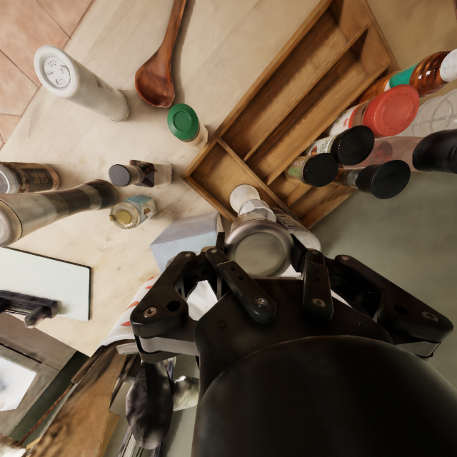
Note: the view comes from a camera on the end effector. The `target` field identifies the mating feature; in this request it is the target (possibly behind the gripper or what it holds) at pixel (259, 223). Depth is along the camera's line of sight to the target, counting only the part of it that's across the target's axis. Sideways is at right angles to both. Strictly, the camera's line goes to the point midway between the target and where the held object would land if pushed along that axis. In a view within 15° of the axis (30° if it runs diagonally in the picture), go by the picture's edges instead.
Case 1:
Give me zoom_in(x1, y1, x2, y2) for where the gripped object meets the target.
zoom_in(200, 180, 300, 280)
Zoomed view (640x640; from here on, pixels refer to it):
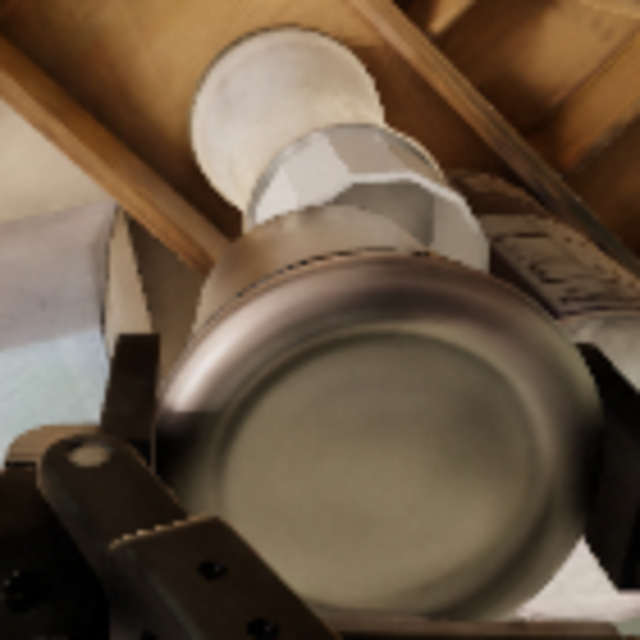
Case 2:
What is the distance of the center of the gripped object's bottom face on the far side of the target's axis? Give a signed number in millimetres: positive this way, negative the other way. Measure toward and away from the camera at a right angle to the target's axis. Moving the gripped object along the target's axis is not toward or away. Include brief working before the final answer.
Leading end at (321,324), target at (381,278)
Gap along the axis ≈ 3.9 mm
Pushed straight on, it lands at (318,316)
Its miss has a component of 6.1 px away from the camera
Scale that way ≈ 4.69 px/mm
Offset = 6.1 / 4.69 = 1.3 mm
Answer: 1.3
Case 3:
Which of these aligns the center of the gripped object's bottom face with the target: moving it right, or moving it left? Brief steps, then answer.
Leading end at (321,324), target at (381,278)
Gap along the axis ≈ 3.9 mm
Pushed straight on, it lands at (318,316)
Its miss has a component of 73.8 px left
Scale that way ≈ 5.13 px/mm
Offset = 73.8 / 5.13 = 14.4 mm
Answer: right
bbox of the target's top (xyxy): [274, 171, 489, 377]
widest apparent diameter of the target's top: 221 px
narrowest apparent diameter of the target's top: 199 px
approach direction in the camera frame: [-0.02, -0.36, 0.93]
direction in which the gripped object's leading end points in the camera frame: [0.00, -0.35, 0.94]
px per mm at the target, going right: 5.2
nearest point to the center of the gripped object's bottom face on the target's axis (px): (385,284)
